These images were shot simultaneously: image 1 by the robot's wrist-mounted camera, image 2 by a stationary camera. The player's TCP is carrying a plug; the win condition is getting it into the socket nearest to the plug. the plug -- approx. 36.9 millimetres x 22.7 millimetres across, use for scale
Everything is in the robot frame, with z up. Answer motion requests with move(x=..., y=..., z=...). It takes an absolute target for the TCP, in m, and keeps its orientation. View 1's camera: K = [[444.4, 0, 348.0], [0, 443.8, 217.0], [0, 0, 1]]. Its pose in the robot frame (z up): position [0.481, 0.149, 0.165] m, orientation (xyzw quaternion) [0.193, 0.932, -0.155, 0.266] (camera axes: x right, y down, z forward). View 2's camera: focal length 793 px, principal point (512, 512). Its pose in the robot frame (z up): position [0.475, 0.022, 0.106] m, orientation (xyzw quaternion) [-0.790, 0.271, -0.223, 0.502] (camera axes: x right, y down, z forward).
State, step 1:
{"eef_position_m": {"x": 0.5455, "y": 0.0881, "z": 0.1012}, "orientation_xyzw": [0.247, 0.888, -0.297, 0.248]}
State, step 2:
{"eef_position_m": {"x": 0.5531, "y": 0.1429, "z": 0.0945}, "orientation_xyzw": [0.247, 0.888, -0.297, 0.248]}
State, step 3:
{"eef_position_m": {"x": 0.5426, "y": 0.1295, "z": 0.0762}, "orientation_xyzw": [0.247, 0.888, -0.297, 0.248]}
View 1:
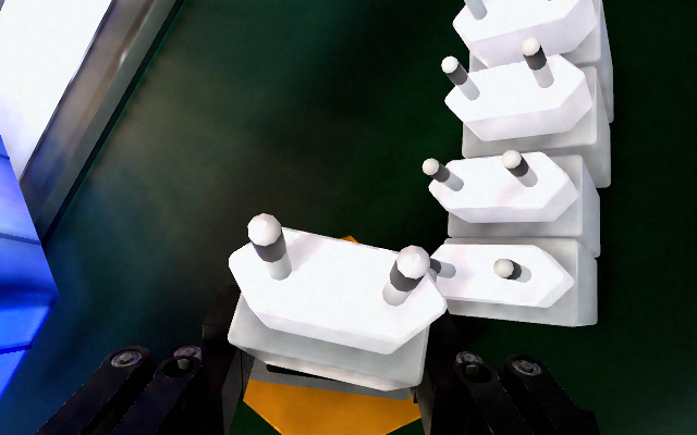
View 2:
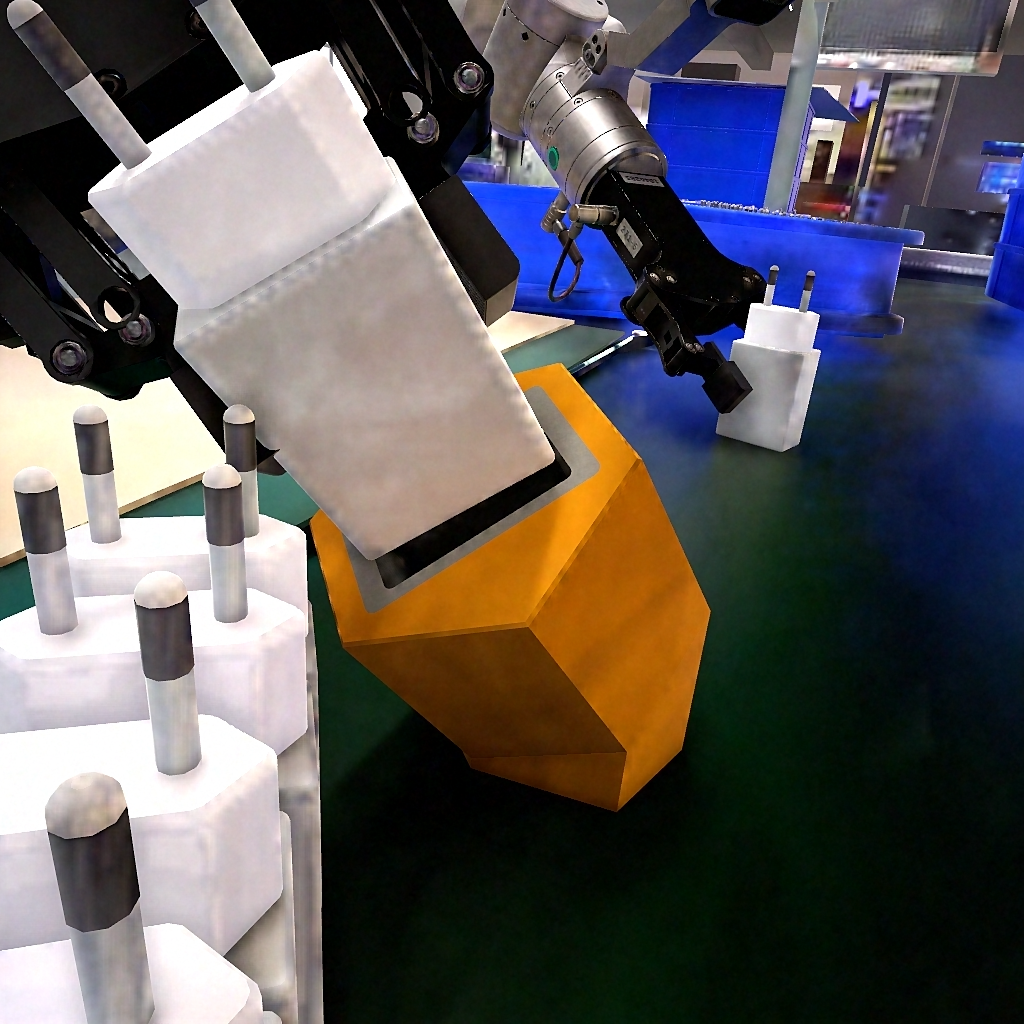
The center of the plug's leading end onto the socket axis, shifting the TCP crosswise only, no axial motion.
move(x=0.5421, y=0.1292, z=0.0758)
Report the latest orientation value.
[0.247, 0.888, -0.297, 0.248]
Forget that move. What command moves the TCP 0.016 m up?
move(x=0.5426, y=0.1295, z=0.0922)
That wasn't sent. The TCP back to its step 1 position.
move(x=0.5455, y=0.0881, z=0.1012)
